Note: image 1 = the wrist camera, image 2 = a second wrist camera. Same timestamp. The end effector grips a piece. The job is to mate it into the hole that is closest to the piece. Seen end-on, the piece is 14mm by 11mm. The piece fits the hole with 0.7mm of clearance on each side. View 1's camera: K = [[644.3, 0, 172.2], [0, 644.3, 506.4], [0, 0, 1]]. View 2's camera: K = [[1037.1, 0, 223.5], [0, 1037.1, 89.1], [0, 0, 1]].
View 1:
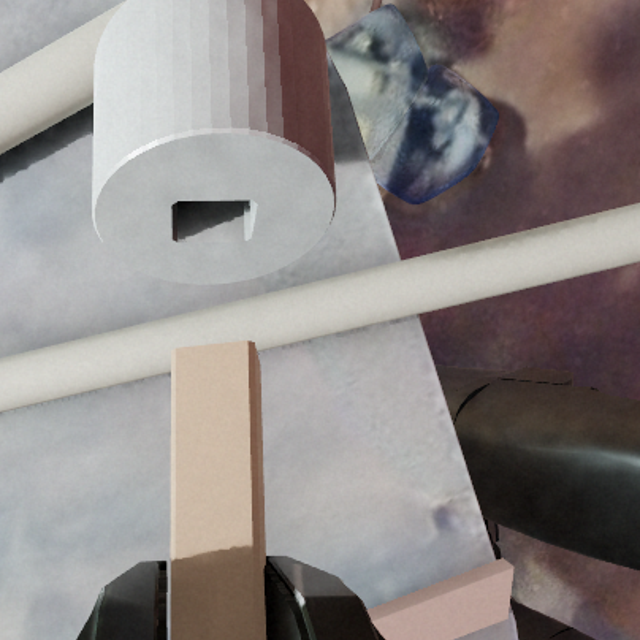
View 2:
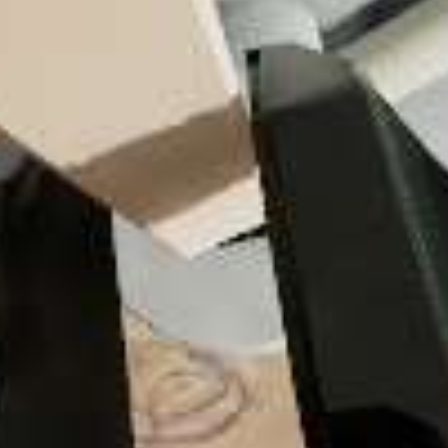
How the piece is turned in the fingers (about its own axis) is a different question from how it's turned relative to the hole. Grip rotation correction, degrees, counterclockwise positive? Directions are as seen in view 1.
-14°
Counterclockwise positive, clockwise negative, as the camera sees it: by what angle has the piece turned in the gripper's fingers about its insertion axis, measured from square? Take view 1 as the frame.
14°
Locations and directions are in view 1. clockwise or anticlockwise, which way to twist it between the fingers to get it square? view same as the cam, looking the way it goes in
clockwise
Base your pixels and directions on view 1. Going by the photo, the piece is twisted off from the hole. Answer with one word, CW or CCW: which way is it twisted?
CCW
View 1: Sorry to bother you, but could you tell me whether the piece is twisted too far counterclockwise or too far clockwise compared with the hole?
Counterclockwise
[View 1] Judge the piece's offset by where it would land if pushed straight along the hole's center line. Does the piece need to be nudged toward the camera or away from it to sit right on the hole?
Away from it
